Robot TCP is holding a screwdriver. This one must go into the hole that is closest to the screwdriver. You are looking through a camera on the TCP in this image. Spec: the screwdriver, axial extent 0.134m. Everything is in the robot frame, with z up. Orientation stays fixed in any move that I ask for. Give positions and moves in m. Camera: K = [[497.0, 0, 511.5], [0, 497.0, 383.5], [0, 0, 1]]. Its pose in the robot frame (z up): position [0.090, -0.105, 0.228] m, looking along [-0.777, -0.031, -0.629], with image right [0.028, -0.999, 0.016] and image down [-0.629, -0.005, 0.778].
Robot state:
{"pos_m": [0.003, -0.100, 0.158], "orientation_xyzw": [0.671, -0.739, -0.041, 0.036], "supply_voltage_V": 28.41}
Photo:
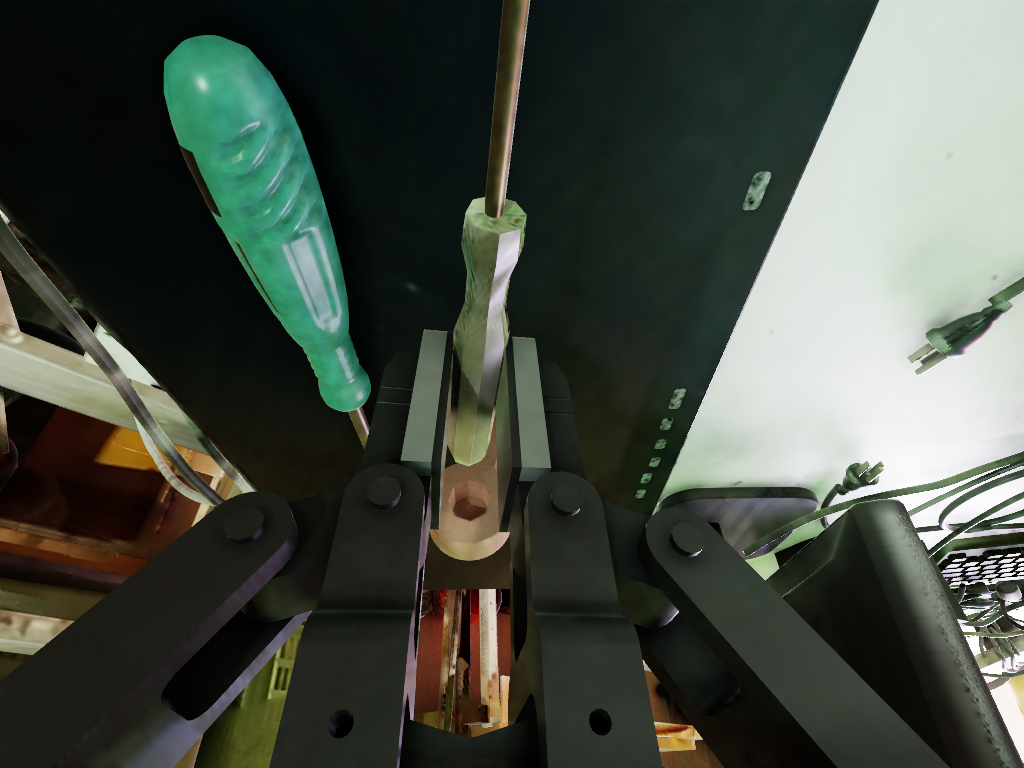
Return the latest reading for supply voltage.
28.41 V
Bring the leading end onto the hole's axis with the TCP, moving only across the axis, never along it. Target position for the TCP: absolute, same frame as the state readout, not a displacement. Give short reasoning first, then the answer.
Now at [0.003, -0.100, 0.158]
Move by [0.000, 0.000, 0.004]
x: 0.003 + 0.000 = 0.003
y: -0.100 + 0.000 = -0.100
z: 0.158 + 0.004 = 0.162
=> [0.003, -0.100, 0.162]
